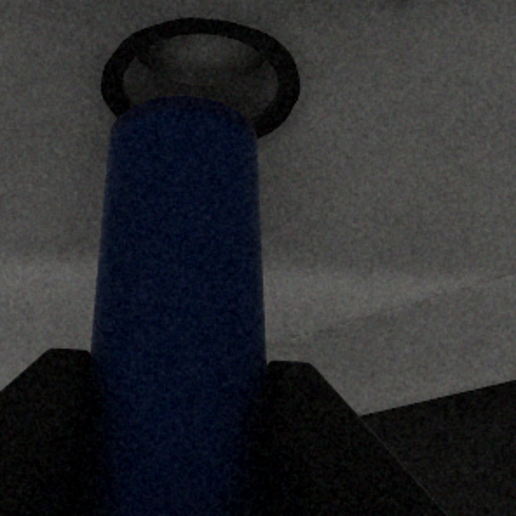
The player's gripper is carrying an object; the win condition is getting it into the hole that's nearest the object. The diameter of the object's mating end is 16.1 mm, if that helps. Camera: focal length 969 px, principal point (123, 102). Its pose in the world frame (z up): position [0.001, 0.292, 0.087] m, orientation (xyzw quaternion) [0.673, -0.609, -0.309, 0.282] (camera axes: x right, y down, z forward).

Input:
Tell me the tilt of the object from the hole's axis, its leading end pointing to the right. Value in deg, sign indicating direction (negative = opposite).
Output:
-0.6
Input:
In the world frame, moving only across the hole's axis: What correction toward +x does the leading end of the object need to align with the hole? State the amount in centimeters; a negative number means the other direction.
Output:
+0.18
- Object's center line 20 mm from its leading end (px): (178, 306)
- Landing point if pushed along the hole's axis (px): (184, 98)
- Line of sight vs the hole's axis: 48.4°
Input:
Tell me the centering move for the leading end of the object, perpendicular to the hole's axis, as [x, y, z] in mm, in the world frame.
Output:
[1.8, -1.5, 0.0]
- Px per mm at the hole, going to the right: 9.1
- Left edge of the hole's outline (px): (122, 86)
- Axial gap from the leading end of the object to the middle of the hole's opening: 0.60 cm
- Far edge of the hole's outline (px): (197, 137)
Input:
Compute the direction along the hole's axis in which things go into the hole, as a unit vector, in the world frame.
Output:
[0.00, 0.00, -1.00]
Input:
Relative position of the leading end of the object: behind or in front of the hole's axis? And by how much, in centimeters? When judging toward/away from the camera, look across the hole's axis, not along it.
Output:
0.17 cm behind
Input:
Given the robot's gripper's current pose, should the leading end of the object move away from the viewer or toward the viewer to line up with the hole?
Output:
Toward
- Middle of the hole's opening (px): (200, 88)
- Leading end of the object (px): (182, 140)
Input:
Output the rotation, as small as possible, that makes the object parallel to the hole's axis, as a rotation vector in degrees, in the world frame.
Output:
[-1, 0, 0]
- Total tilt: 0.8°
